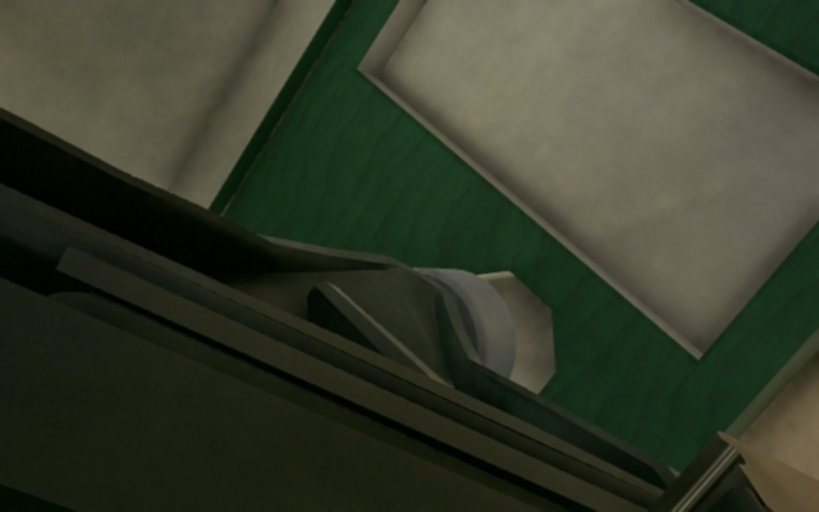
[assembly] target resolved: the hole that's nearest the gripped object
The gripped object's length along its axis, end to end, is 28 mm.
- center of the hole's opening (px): (484, 346)
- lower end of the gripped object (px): (453, 342)
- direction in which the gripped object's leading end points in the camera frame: [0.55, 0.04, 0.83]
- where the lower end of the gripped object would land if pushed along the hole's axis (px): (502, 345)

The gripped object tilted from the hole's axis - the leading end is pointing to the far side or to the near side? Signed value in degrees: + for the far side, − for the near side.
1

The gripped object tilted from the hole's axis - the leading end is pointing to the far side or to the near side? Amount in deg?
far side, 1°

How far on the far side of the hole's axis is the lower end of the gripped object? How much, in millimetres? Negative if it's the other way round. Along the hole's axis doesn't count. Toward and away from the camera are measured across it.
-4.1

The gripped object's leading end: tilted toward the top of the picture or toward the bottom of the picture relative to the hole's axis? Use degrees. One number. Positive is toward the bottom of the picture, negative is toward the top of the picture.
-5

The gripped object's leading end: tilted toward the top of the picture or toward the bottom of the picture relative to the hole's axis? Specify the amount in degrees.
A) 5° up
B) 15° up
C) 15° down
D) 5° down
A
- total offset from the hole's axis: 4.1 mm
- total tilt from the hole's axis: 5°
